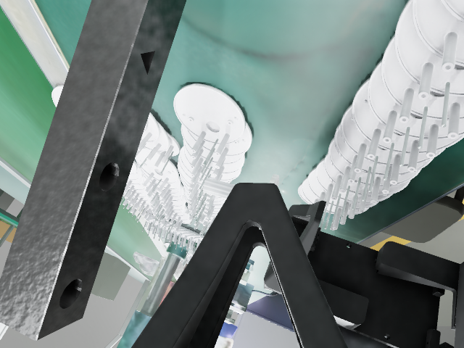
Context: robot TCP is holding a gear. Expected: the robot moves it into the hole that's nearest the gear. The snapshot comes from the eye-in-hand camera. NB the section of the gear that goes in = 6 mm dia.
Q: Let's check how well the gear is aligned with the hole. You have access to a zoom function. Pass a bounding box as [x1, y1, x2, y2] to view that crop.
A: [60, 40, 270, 250]
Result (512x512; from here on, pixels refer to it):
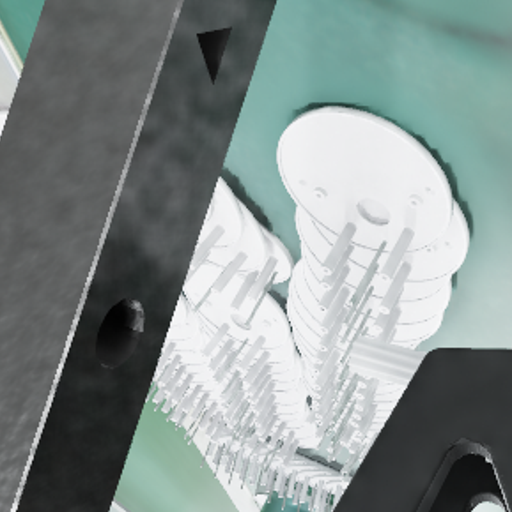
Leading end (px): (356, 353)
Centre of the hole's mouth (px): (120, 333)
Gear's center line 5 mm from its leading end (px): (385, 361)
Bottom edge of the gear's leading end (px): (350, 371)
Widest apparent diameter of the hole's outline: 74 px
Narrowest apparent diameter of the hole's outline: 42 px
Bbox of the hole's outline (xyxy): [95, 297, 143, 368]
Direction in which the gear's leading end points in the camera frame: [-0.94, -0.24, 0.25]
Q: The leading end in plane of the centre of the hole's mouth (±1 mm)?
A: No
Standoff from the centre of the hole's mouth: 32 mm
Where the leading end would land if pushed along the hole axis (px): (182, 294)
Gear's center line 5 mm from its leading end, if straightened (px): (385, 363)
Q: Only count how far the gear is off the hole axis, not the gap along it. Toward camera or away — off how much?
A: 13 mm away from the camera.
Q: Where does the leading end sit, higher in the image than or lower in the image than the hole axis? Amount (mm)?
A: Higher, 9 mm
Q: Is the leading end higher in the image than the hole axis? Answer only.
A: Yes
